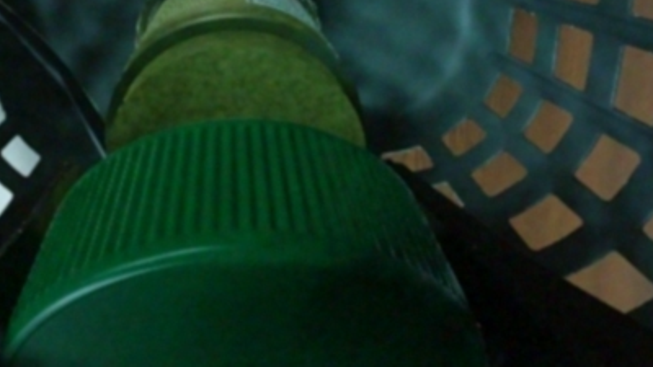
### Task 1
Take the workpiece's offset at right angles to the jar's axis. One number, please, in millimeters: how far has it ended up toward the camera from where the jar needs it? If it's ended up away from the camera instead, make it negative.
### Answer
-4.5 mm
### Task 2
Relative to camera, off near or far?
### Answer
Far
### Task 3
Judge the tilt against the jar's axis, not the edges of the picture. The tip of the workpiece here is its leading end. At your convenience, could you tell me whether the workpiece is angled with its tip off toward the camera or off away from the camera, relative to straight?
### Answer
Toward
